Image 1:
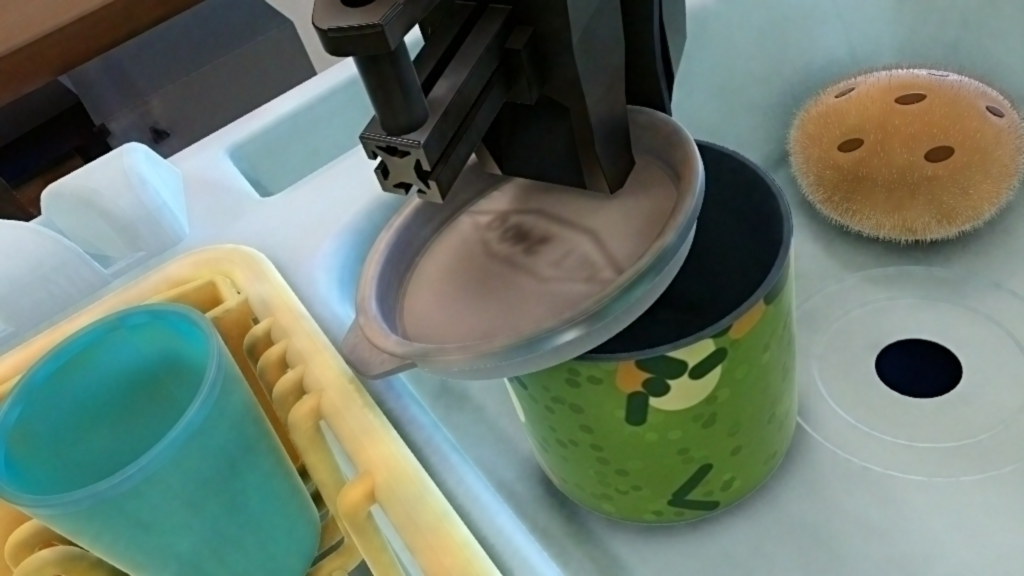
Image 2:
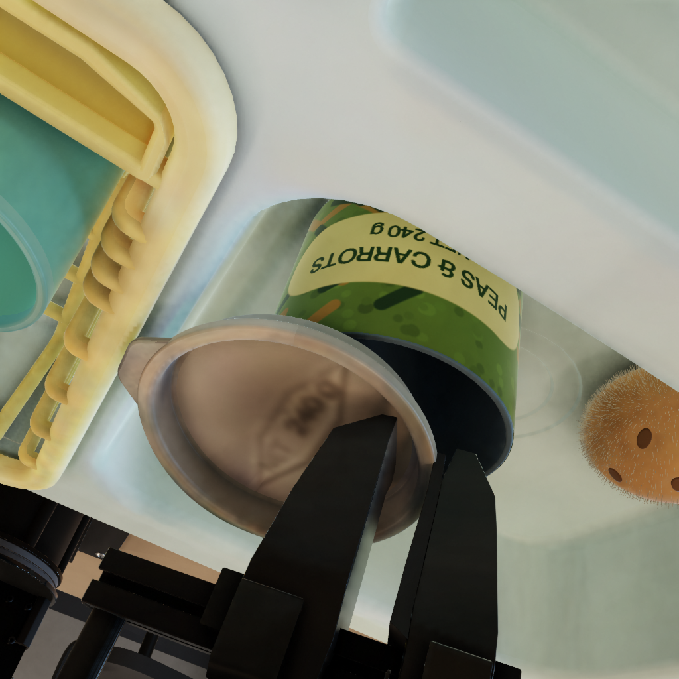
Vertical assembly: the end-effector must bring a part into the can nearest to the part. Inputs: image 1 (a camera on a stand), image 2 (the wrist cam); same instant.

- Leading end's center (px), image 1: (538, 257)
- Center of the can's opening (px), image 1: (621, 233)
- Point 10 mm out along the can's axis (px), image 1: (612, 194)
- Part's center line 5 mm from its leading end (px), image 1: (527, 236)
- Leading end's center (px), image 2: (293, 421)
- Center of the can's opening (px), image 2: (374, 424)
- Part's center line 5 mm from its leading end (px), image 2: (287, 436)
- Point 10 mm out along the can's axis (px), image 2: (366, 461)
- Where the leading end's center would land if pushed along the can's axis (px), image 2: (303, 391)
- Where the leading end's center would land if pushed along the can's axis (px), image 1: (548, 289)
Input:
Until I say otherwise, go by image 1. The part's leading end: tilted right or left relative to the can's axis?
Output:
Right
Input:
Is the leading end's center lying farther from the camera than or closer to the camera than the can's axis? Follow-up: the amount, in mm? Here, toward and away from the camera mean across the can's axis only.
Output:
10 mm closer
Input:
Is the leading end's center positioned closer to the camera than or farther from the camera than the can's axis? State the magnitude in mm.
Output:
10 mm closer
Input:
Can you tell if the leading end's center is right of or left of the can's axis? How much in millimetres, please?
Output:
16 mm left
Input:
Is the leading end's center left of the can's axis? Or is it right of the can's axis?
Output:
Left
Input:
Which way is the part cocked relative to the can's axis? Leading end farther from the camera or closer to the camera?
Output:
Closer
